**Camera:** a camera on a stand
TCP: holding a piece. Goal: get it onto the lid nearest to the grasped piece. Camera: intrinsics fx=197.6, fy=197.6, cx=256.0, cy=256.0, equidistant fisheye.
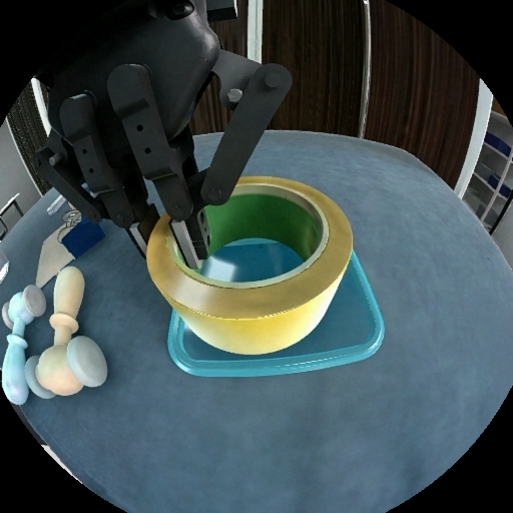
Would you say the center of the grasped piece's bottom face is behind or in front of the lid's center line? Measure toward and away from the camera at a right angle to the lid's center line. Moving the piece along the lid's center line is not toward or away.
behind
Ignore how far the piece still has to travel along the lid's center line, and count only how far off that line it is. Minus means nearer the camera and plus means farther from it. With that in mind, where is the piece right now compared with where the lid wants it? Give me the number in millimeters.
+5 mm
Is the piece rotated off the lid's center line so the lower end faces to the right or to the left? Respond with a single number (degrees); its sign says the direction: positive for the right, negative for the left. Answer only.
0
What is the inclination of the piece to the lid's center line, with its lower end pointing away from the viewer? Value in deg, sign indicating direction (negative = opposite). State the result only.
0
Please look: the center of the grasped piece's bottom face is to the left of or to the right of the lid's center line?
left
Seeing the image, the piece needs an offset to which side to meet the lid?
The right
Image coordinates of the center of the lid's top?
(274, 285)
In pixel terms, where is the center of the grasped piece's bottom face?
(252, 276)
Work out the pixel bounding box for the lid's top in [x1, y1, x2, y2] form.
[166, 228, 390, 367]
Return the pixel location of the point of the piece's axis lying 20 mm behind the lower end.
(250, 256)
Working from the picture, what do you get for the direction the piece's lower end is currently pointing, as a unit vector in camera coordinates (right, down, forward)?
[0.06, 0.68, 0.73]
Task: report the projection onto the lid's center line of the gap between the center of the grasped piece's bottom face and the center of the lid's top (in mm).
5
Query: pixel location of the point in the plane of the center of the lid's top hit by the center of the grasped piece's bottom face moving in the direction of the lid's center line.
(253, 280)
